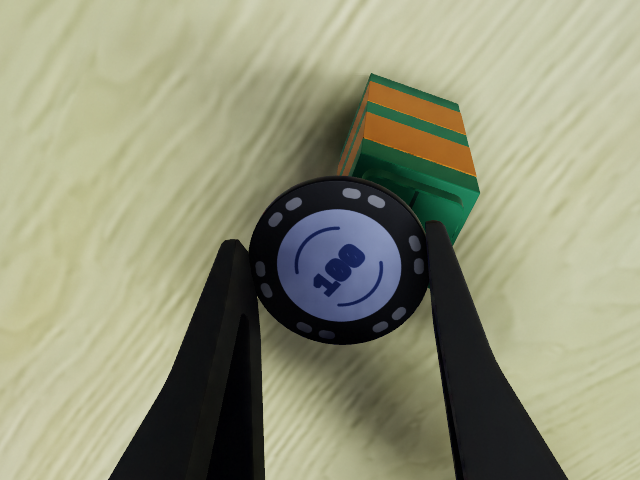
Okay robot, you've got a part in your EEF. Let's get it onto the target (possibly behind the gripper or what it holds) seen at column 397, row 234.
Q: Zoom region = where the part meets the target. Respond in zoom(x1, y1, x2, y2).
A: zoom(150, 70, 490, 410)
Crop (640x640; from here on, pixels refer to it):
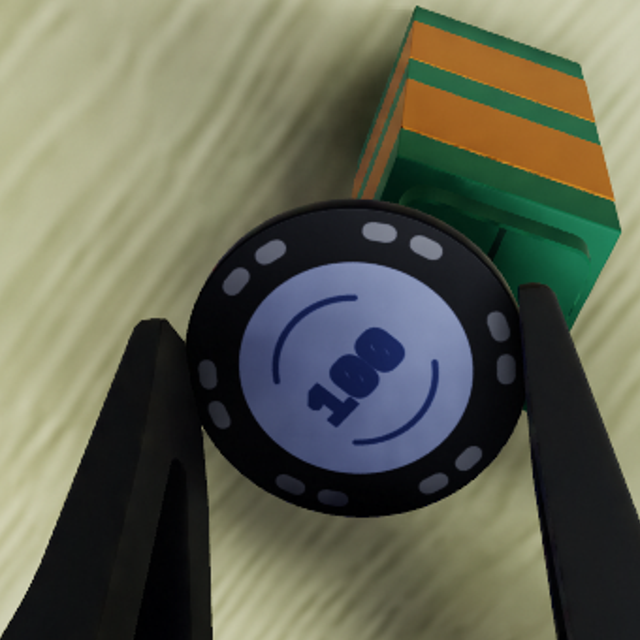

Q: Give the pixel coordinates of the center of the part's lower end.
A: [356, 359]

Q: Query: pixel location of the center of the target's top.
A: [466, 309]

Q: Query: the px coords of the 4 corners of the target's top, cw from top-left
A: [407, 192], [600, 258], [520, 414], [341, 355]

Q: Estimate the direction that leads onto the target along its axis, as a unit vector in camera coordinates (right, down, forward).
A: [0.10, -0.51, 0.85]

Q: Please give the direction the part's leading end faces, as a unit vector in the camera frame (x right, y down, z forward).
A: [0.09, -0.40, 0.91]

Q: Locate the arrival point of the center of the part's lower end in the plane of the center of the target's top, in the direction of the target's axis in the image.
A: [369, 271]

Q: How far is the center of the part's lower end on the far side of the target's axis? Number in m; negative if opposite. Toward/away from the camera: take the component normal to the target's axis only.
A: -0.0047

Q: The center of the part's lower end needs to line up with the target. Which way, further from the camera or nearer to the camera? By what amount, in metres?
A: Further, 0.0047 m

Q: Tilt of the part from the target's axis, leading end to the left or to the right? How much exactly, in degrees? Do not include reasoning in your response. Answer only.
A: 0 degrees

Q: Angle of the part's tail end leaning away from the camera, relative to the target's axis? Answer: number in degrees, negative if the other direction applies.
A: -8

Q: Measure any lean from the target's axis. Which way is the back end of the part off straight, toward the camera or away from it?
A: Toward the camera, by 8°.

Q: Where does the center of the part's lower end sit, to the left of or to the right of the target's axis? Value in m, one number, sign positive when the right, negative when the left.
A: -0.0133

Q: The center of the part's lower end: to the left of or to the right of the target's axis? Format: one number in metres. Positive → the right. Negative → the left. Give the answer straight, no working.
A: -0.0133
